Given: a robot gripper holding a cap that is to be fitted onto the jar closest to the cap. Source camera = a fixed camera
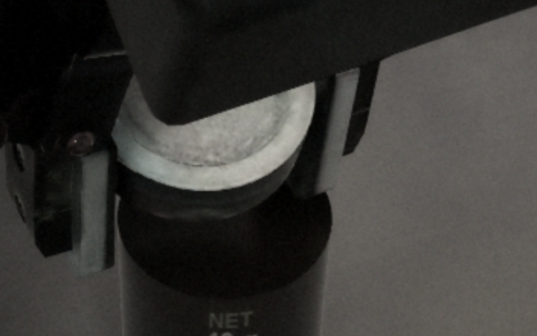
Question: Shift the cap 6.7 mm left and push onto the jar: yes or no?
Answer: No. That move goes the wrong way. Swing the cap's back end 8 deg left and 15 deg farther from the camera, pivoting on its lower end. Shift the cap 6.7 mm right. Then push it straight on.
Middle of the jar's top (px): (225, 214)
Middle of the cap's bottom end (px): (189, 117)
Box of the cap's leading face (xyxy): [74, 19, 302, 221]
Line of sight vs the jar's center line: 41 deg
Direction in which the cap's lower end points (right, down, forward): [-0.21, 0.46, 0.86]
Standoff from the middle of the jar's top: 25.9 mm
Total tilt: 17 deg
